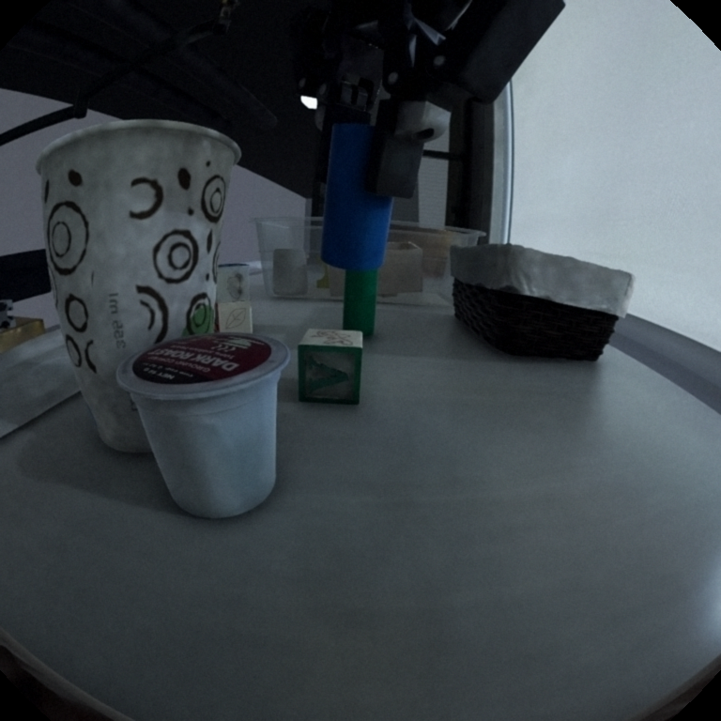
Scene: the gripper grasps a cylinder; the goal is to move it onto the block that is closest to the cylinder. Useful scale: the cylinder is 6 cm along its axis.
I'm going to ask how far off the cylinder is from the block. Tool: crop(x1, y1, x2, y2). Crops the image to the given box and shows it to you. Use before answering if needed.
crop(200, 110, 520, 430)
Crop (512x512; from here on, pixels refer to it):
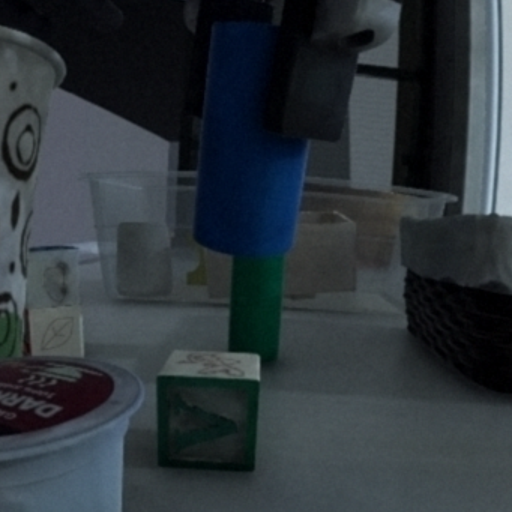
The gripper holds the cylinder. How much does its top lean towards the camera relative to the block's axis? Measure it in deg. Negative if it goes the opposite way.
16.7
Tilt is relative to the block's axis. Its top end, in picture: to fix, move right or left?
left
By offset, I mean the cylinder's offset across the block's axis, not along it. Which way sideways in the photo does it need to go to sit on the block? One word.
left
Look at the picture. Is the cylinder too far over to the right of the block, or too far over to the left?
right
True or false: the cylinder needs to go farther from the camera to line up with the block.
True
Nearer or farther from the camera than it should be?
nearer
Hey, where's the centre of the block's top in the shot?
(212,363)
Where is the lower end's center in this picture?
(242,239)
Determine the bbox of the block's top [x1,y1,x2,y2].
[155, 349, 260, 379]
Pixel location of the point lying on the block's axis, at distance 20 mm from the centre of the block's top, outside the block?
(214,299)
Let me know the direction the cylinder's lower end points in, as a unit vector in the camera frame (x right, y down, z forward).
[-0.12, 0.80, 0.59]
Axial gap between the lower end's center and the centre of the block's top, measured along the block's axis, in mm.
39 mm
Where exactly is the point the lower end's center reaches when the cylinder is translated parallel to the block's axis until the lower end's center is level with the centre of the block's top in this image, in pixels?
(236,369)
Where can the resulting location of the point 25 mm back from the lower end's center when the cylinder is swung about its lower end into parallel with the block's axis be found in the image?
(247,153)
